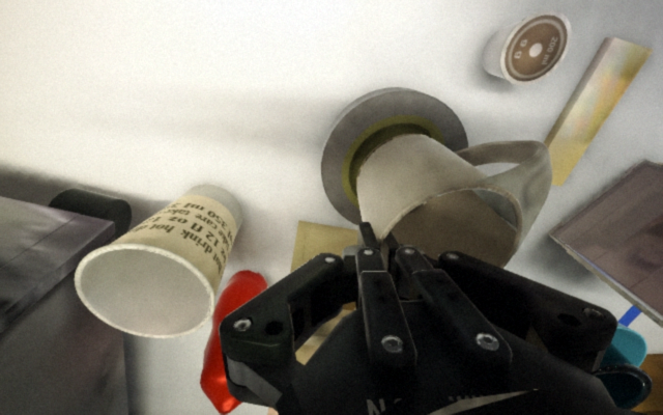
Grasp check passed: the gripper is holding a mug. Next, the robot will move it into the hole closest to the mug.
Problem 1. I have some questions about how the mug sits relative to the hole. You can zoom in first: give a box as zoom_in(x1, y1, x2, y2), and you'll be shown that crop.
zoom_in(290, 80, 490, 280)
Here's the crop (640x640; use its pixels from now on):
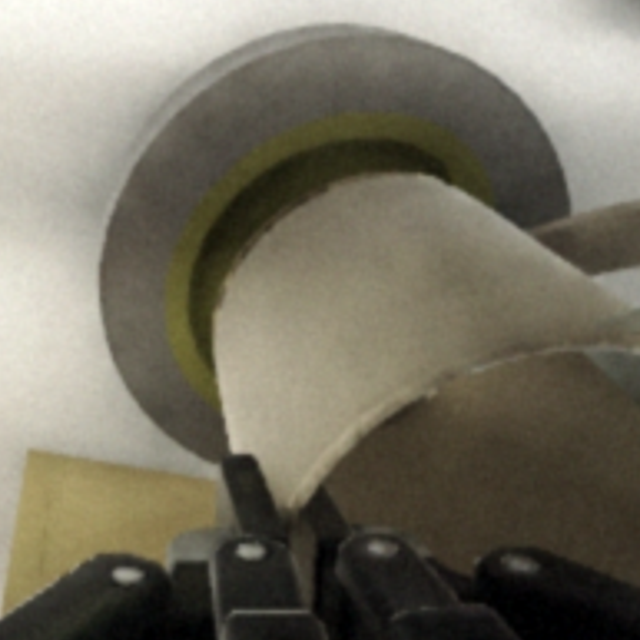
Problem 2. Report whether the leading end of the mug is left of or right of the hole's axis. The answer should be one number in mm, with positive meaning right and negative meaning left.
4
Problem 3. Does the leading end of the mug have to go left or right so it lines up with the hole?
left
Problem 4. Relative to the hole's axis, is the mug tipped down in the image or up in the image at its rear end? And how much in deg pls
1° down
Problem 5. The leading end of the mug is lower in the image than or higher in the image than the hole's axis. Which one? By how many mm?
5 mm lower
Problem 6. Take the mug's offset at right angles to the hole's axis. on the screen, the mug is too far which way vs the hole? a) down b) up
a
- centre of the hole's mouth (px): (334, 289)
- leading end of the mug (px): (355, 316)
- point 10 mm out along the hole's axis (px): (343, 302)
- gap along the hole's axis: 9 mm
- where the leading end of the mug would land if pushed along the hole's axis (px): (347, 303)
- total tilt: 2°
